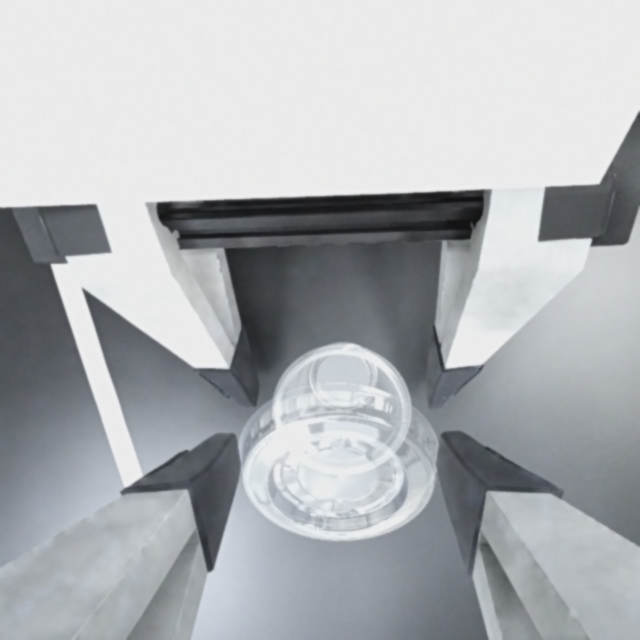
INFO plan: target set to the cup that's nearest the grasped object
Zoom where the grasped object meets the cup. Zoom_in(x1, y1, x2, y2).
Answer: zoom_in(210, 260, 570, 620)
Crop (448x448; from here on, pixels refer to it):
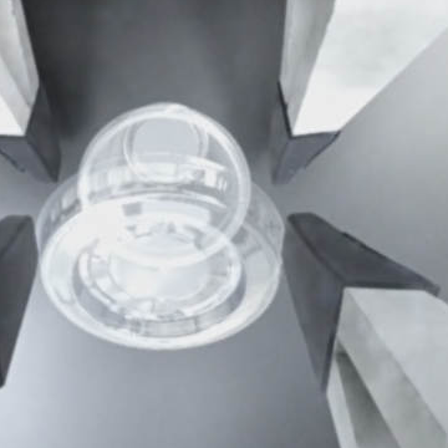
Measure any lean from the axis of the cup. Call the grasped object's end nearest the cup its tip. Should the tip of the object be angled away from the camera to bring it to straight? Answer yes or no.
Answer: yes
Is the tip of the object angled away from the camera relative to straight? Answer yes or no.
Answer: no
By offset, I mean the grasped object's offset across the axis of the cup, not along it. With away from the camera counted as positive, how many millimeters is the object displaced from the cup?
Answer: -5.4 mm
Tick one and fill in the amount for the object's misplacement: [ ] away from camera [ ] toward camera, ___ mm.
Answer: Toward camera, 5.4 mm
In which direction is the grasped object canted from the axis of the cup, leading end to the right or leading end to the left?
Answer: Left
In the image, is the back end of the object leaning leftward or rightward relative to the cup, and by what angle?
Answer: Rightward, 2°
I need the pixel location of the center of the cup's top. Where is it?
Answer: (163, 190)
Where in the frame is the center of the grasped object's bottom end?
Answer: (159, 249)
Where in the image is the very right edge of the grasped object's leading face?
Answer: (286, 254)
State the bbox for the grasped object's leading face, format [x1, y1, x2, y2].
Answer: [34, 152, 285, 327]
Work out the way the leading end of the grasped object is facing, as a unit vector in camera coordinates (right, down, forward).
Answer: [0.04, -0.55, 0.83]
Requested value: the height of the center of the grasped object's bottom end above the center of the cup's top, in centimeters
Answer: 4.10
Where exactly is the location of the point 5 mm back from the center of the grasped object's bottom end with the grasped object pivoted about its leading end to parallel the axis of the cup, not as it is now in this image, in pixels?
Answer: (158, 262)
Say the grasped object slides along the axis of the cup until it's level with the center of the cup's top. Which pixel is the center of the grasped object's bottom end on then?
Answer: (163, 170)
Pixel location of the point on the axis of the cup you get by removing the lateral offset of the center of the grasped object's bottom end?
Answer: (159, 274)
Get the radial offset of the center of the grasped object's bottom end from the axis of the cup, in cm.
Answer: 0.54
